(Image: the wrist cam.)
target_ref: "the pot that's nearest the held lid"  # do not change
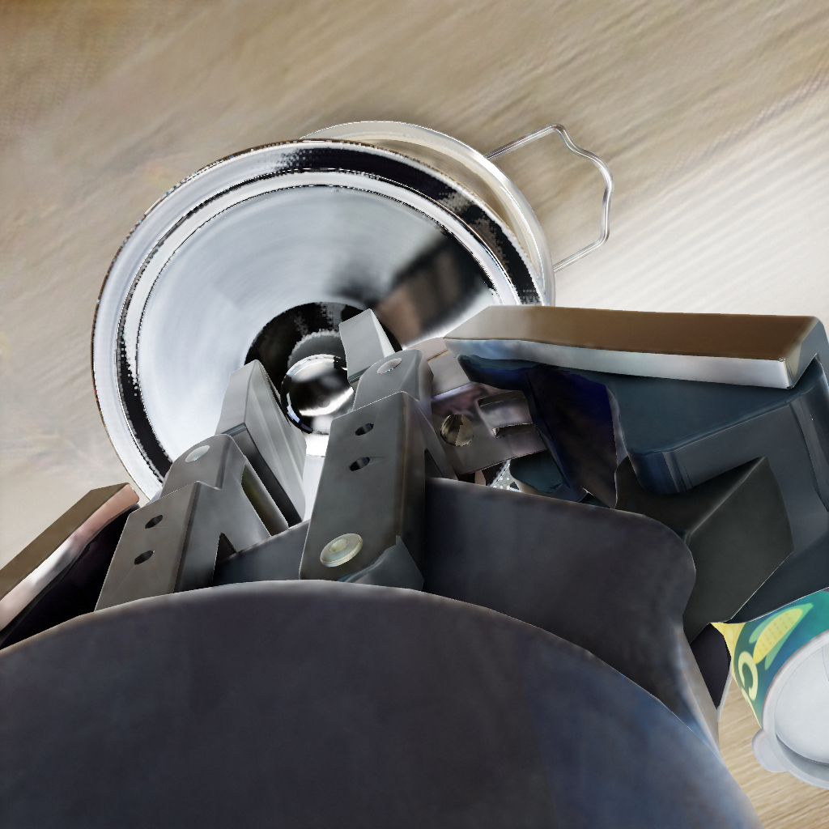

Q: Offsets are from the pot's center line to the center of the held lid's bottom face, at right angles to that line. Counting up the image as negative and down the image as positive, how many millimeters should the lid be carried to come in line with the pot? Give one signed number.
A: +1.0 mm

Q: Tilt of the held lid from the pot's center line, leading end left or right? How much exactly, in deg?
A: 1° left

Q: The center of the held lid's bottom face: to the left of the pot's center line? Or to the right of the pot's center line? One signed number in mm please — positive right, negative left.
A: -10.0

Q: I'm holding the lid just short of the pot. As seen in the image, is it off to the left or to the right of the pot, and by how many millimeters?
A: To the left, 10.0 mm
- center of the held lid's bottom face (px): (327, 375)
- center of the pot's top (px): (379, 306)
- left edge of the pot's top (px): (200, 307)
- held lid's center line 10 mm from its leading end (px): (324, 392)
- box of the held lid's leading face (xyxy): [129, 176, 522, 544]
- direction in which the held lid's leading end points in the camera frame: [-0.03, -0.38, 0.92]

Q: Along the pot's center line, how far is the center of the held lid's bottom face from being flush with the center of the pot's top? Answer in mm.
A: Can't tell exactly from nearly end-on: about 50 to 76 mm. A side view would help.
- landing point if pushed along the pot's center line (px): (343, 302)
